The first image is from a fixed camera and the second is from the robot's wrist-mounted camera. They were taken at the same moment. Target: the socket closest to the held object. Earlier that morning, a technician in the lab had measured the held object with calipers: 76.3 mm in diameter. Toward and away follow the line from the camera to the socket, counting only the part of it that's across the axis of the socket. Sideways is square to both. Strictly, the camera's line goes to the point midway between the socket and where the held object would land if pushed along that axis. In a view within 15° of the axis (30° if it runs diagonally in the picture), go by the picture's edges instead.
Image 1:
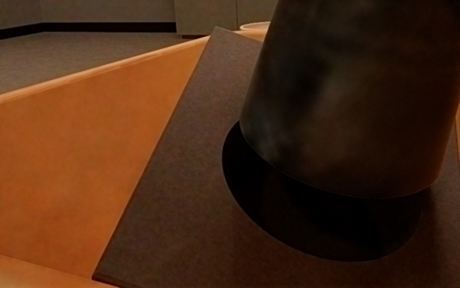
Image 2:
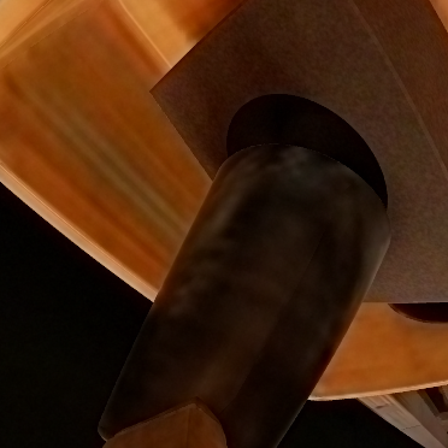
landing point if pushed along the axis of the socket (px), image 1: (329, 153)
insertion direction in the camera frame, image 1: [-0.21, 0.68, 0.70]
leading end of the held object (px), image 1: (338, 135)
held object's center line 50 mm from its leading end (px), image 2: (247, 322)
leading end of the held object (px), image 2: (298, 217)
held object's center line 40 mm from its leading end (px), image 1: (368, 36)
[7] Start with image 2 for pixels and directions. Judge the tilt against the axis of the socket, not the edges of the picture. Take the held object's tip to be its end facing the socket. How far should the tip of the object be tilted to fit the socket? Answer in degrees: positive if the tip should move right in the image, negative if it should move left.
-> +12°
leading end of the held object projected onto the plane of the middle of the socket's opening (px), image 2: (311, 202)
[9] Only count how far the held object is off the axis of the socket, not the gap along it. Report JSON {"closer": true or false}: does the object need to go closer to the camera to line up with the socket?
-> {"closer": true}
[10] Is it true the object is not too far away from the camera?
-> No
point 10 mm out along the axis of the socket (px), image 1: (331, 155)
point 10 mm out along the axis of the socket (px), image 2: (286, 193)
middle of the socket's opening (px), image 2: (299, 179)
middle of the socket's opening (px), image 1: (322, 173)
